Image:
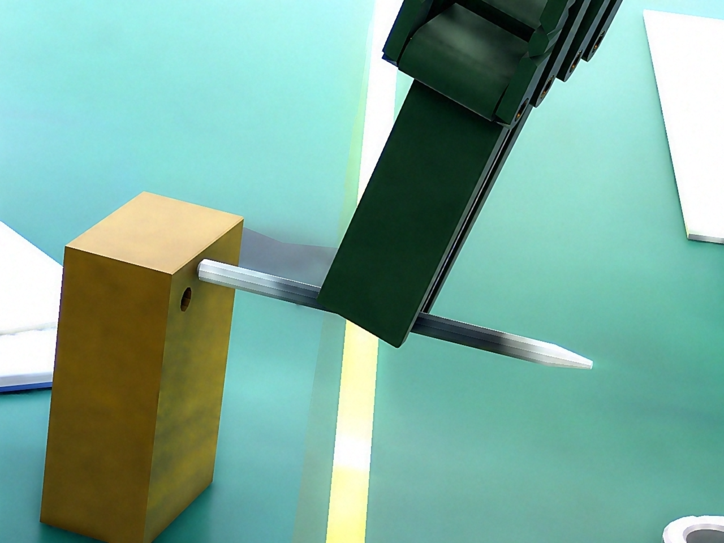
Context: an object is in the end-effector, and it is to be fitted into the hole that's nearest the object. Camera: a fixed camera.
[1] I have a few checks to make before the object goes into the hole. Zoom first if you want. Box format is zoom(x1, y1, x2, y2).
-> zoom(150, 160, 320, 330)
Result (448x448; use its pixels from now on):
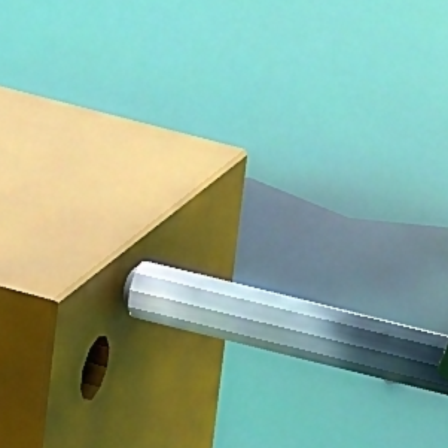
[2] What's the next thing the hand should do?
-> Move the object 0.8 cm toward the bottom of the picture and 0.1 cm nearer to the camera. Then guide it straight in.
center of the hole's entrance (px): (94, 368)
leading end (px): (130, 286)
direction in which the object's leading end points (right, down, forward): [-0.93, -0.23, 0.29]
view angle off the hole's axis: 70.6°
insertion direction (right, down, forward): [-0.93, -0.24, 0.27]
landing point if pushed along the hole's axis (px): (122, 284)
